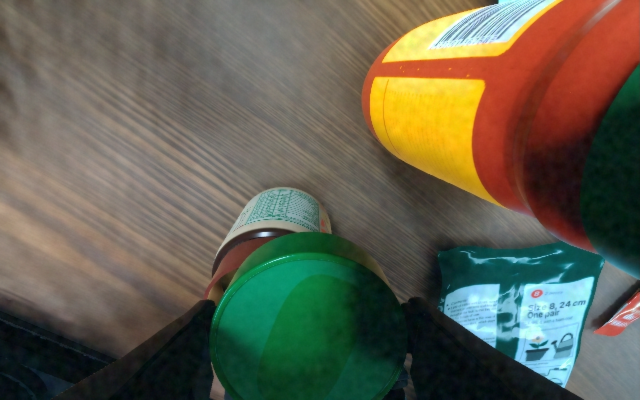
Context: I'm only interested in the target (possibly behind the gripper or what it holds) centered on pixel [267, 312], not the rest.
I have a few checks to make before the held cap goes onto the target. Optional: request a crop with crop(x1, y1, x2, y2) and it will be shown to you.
crop(180, 60, 520, 400)
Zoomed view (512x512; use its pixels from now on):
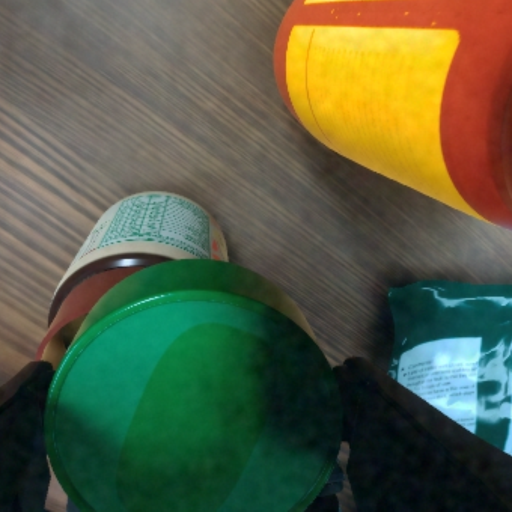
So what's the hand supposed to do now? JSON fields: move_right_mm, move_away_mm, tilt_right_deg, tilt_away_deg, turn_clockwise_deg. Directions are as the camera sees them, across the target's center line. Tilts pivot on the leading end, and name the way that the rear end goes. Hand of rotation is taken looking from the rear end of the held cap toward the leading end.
{"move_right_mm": -17.9, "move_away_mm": 14.7, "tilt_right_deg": 1, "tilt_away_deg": 13, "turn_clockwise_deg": 0}
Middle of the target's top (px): (132,380)
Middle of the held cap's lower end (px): (195,377)
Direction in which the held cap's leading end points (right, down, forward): [-0.03, -0.18, 0.98]
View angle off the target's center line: 47 deg
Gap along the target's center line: 10.5 mm
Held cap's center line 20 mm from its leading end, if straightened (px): (194,447)
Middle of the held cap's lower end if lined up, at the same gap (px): (126,410)
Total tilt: 13 deg
